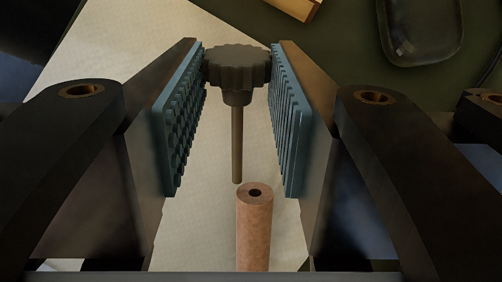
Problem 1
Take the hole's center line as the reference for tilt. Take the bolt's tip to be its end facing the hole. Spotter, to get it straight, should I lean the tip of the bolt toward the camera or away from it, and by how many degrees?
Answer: Toward the camera, 8.6°

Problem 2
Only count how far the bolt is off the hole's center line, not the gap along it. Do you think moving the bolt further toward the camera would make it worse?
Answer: No

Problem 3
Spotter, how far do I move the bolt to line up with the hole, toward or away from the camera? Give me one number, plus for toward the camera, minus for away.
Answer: +2.1 mm

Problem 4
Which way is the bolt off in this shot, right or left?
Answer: It's off to the left.

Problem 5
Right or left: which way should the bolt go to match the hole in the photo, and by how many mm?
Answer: Right, 8.5 mm
